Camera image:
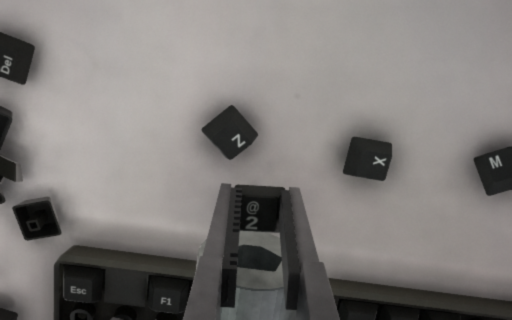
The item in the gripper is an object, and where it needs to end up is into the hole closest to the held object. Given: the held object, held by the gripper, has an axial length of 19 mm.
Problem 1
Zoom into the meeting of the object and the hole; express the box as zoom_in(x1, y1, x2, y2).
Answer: zoom_in(190, 160, 350, 320)
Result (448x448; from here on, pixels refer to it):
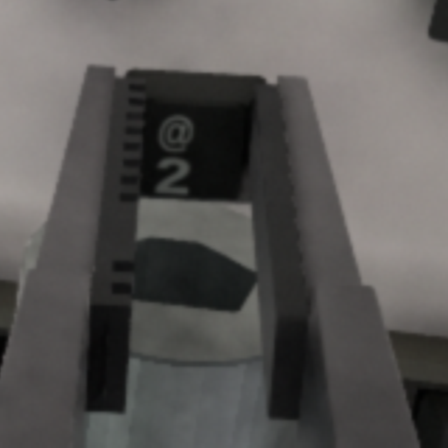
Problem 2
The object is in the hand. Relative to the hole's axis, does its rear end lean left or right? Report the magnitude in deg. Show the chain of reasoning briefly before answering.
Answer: Leading end at (187, 205)
10 mm back along its center line: (192, 136)
If it were straight, that would be at (198, 137)
The difference has a component of 6.0 px left
At about 7.79 px/mm, that's 6.0 / 7.79 = 0.8 mm
Its rear end leans asin(0.8 / 10) = 5° that way, so its leading end points right
Answer: Left, 5 deg
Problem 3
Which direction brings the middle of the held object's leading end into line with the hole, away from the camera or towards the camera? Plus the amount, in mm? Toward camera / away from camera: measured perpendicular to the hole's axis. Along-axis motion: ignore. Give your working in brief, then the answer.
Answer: Leading end at (187, 205), hole at (175, 271)
Gap along the axis ≈ 8.2 mm
Pushed straight in, it lands at (179, 258)
Its miss has a component of 12.8 px away from the camera
Scale that way ≈ 4.01 px/mm
Offset = 12.8 / 4.01 = 3.2 mm
Answer: Towards, 3.2 mm
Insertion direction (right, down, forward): [-0.14, 0.92, 0.37]
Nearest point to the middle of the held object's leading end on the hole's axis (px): (183, 217)
